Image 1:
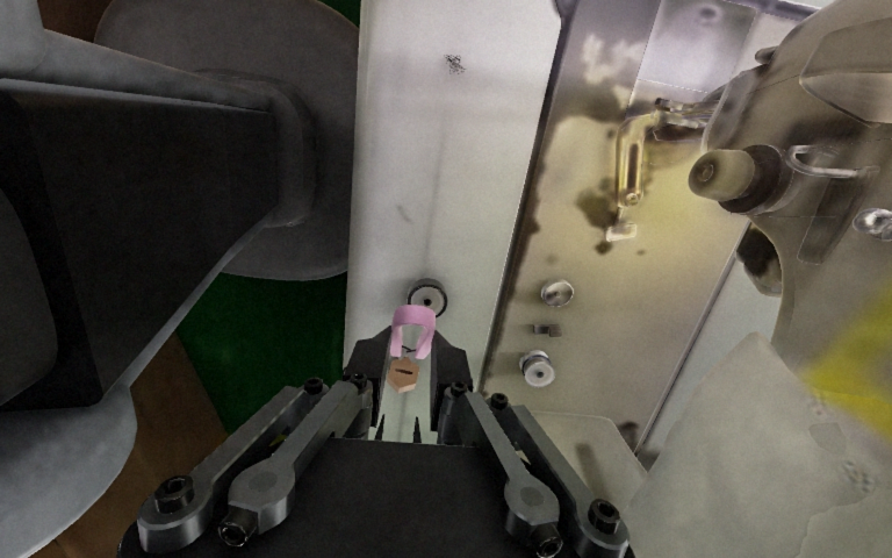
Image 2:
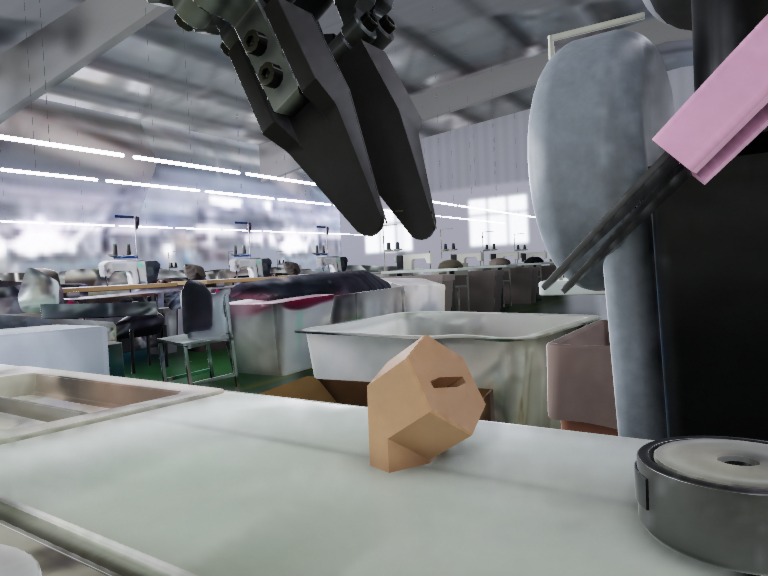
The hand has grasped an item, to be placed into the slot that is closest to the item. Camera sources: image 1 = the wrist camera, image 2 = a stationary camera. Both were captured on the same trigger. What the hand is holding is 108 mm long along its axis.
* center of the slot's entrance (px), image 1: (403, 371)
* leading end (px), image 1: (406, 360)
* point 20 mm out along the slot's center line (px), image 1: (406, 362)
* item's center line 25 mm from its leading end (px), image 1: (408, 353)
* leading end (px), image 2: (552, 290)
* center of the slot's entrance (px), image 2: (448, 382)
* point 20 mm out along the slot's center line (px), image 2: (513, 339)
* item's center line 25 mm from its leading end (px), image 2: (641, 201)
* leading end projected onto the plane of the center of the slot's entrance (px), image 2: (440, 366)
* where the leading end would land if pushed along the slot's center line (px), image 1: (402, 376)
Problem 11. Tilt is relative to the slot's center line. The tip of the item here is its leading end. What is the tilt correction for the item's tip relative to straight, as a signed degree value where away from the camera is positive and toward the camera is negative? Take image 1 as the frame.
-11°
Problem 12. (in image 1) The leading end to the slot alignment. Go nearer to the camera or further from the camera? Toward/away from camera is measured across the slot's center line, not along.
further
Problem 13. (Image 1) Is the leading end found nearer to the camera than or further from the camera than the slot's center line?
nearer
